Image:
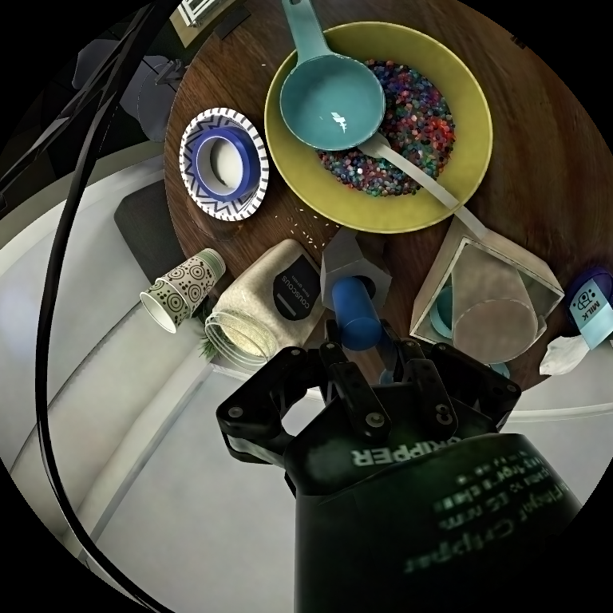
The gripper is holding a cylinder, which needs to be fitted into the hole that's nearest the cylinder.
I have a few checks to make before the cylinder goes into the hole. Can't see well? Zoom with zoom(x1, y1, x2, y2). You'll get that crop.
zoom(290, 270, 410, 390)
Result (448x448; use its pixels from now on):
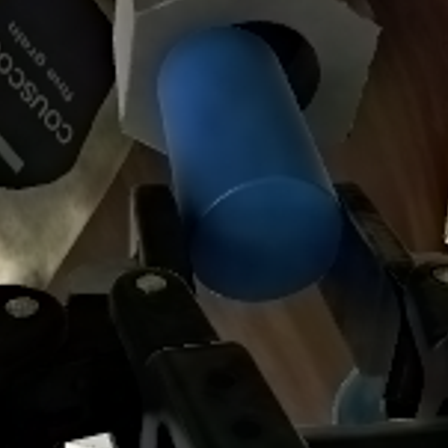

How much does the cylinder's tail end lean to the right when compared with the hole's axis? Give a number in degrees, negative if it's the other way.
2

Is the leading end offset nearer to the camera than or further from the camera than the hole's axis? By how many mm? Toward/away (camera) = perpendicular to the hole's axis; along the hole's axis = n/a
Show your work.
Leading end at (219, 81), hole at (250, 82)
Gap along the axis ≈ 1.9 mm
Pushed straight in, it lands at (218, 77)
Its miss has a component of 13.2 px nearer to the camera
Scale that way ≈ 3.33 px/mm
Offset = 13.2 / 3.33 = 4.0 mm
Answer: nearer, 4.0 mm

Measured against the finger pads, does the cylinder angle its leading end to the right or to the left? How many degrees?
0°

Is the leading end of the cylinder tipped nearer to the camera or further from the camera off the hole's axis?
further

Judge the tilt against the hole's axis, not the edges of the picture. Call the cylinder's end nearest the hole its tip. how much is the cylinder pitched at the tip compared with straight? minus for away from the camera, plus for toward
-7°

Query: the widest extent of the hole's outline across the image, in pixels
143 px

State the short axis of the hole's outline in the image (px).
113 px

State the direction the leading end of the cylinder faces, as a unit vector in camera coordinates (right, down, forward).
[0.00, -0.54, 0.84]

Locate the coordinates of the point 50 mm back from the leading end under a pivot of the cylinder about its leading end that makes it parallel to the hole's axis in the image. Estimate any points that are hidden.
(255, 236)

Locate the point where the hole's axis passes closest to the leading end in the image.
(251, 86)
